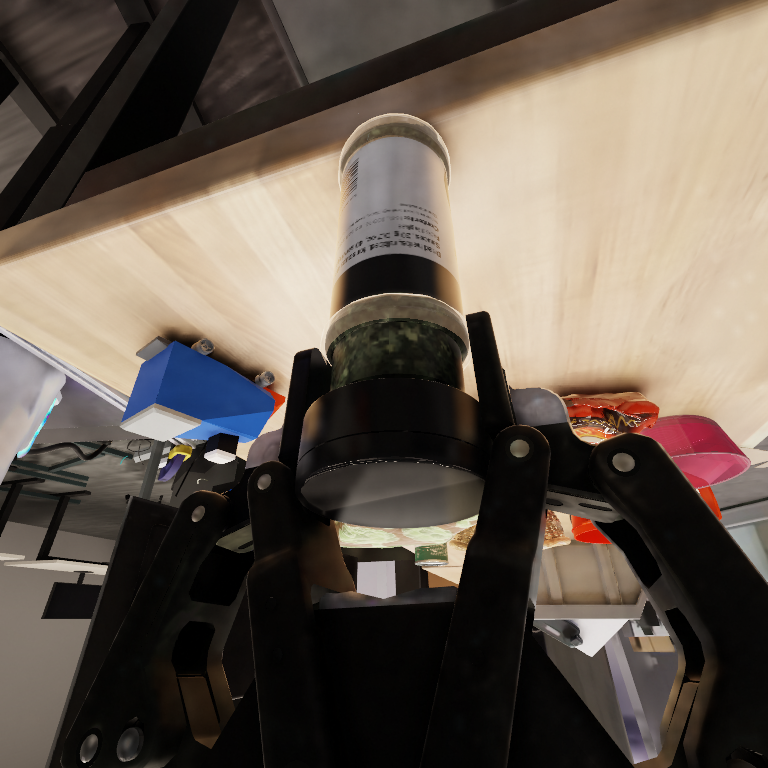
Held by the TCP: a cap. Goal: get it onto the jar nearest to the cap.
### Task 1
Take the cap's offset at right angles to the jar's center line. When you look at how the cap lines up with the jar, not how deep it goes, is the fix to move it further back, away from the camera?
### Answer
Yes

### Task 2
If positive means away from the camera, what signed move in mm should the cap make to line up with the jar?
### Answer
+9 mm

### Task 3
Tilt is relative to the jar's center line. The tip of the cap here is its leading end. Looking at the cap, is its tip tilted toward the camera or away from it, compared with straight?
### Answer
away

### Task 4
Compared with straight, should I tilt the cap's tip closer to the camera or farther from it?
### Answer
Closer to the camera.
